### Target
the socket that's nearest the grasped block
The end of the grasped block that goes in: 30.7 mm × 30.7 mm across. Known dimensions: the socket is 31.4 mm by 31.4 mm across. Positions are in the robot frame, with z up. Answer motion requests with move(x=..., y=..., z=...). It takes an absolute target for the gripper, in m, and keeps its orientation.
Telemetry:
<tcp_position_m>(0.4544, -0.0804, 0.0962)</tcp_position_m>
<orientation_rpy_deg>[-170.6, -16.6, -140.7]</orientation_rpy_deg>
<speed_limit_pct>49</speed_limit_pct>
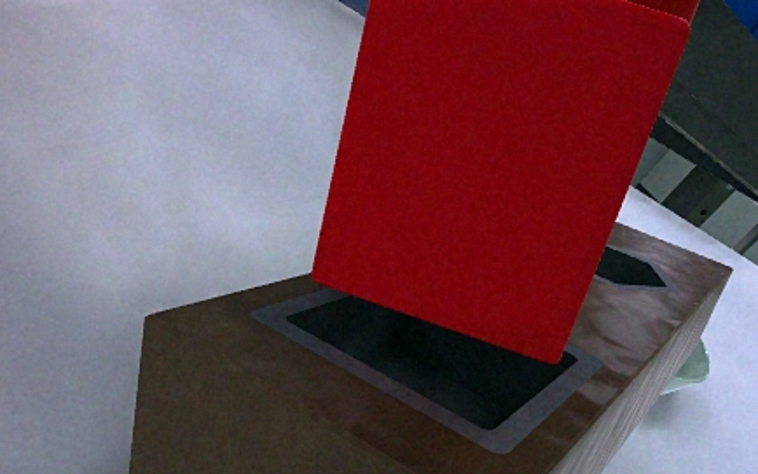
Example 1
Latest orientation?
[-170.6, -16.6, -140.7]

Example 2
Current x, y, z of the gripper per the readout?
(0.4544, -0.0804, 0.0962)
